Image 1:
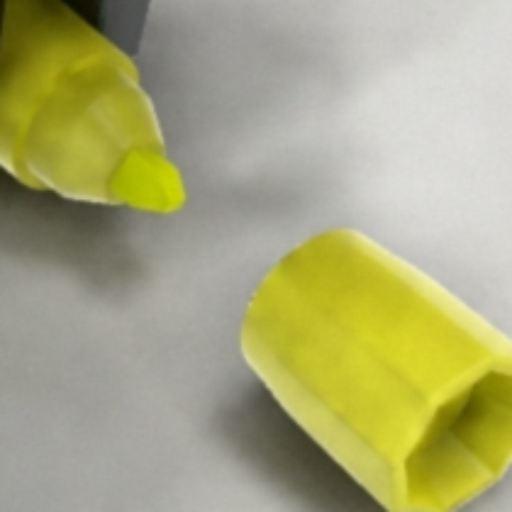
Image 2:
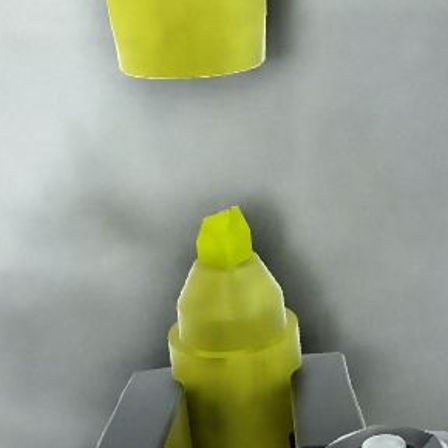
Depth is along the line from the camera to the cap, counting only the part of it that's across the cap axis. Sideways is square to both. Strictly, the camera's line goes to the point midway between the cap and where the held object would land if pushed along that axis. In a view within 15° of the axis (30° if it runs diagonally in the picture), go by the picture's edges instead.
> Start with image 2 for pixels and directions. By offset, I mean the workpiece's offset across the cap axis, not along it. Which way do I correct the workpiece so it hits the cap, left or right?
left
